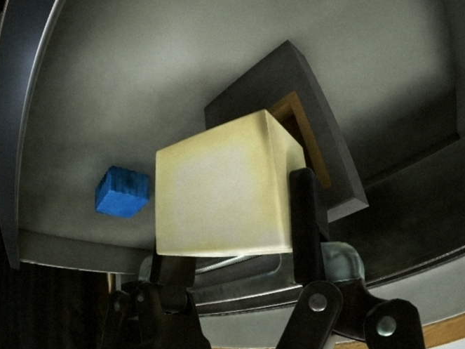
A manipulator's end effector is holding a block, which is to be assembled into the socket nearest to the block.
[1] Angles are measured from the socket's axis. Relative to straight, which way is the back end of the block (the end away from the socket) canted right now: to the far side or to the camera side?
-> Camera side
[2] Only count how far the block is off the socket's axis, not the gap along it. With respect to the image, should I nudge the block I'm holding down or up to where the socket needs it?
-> up
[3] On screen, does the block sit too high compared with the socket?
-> No
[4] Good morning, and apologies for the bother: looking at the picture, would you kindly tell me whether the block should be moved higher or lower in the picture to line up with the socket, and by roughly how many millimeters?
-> Higher, by 20.7 mm
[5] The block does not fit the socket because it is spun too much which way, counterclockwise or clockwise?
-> clockwise
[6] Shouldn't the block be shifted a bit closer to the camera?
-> No
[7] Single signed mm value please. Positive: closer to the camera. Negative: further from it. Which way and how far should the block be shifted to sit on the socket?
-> -16.2
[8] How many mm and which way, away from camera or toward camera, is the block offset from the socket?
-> 16.2 mm toward the camera.
